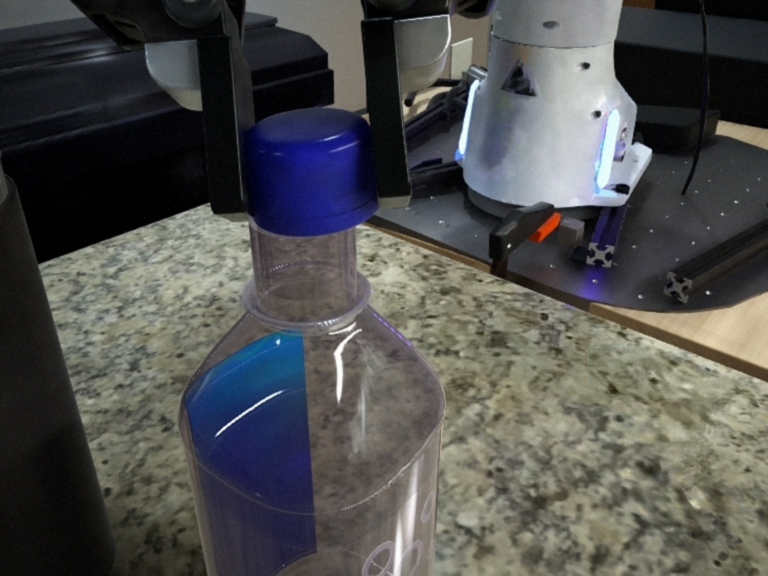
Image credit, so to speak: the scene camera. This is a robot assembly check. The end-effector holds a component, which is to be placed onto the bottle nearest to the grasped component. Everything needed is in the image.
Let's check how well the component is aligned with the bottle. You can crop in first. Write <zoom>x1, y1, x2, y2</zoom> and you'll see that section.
<zoom>170, 30, 440, 300</zoom>
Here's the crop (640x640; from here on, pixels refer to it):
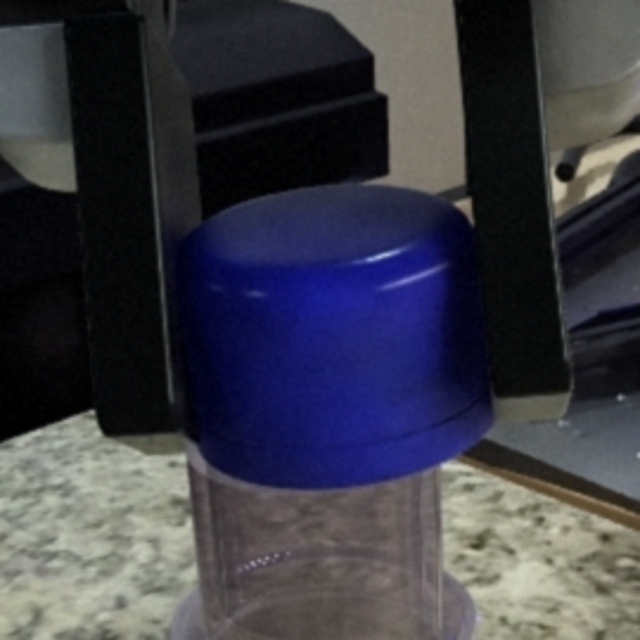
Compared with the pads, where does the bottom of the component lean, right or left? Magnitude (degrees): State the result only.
0°
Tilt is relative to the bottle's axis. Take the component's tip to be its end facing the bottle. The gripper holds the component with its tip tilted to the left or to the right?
The tip is tilted to the right.
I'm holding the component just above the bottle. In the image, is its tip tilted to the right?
Yes
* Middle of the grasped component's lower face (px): (348,420)
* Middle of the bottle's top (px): (313,439)
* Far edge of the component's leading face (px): (344,361)
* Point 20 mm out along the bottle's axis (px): (301,242)
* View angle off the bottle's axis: 66°
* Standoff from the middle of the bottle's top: 2.4 mm
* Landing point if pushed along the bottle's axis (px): (349,442)
